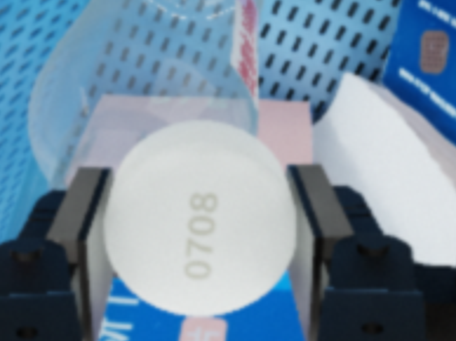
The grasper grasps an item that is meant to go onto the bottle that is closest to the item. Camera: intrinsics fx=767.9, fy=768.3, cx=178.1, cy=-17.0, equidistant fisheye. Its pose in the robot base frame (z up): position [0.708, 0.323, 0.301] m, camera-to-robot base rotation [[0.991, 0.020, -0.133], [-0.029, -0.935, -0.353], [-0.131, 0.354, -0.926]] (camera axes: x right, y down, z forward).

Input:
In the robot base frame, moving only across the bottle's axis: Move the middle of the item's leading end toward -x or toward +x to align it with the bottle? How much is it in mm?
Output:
20 mm -x

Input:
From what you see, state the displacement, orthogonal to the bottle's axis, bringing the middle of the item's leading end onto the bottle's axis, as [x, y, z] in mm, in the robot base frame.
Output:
[-19.6, -8.4, 0.0]

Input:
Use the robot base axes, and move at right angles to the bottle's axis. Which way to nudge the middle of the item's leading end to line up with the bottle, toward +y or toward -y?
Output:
-y

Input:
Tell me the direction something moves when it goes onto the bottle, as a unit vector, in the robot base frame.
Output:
[0.00, 0.00, -1.00]

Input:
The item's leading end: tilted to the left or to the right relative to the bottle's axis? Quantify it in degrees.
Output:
3° left

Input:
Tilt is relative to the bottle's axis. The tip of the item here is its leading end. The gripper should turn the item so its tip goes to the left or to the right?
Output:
So the tip goes to the right.

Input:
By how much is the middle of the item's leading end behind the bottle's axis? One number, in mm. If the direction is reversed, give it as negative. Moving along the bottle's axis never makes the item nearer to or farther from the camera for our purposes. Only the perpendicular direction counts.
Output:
-13

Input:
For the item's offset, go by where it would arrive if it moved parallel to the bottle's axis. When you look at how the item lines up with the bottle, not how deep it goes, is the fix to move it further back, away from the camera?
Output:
Yes

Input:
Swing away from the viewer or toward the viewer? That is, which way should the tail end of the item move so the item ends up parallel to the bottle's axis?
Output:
away
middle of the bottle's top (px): (113, 213)
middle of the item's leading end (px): (200, 202)
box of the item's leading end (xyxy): [112, 118, 288, 278]
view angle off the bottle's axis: 40°
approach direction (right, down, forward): [0.13, -0.35, 0.93]
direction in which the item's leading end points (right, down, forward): [0.02, -0.12, 0.99]
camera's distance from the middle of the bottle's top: 16.9 cm
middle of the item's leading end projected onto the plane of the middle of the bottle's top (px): (202, 187)
